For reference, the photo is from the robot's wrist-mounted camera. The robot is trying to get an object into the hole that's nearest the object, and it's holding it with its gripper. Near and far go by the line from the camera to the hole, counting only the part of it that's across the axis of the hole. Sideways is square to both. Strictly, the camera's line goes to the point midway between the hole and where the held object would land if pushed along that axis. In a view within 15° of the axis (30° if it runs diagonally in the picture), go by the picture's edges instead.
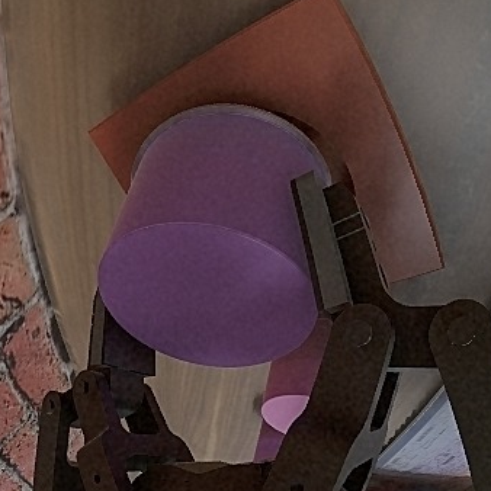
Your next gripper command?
Tilt the object's back end 12° left, pivoting on its leading end. Shift the object 10.0 mm right and 3.3 mm away from the camera. Then guide it straight in.
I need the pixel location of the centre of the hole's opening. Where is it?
[258, 202]
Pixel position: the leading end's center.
[230, 199]
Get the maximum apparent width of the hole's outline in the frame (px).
191 px
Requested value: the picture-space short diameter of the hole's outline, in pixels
162 px
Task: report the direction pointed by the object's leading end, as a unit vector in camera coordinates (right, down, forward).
[0.18, -0.52, 0.84]
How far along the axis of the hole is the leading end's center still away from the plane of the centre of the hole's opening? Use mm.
13.3 mm
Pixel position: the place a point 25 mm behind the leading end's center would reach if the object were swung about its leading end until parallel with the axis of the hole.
[204, 236]
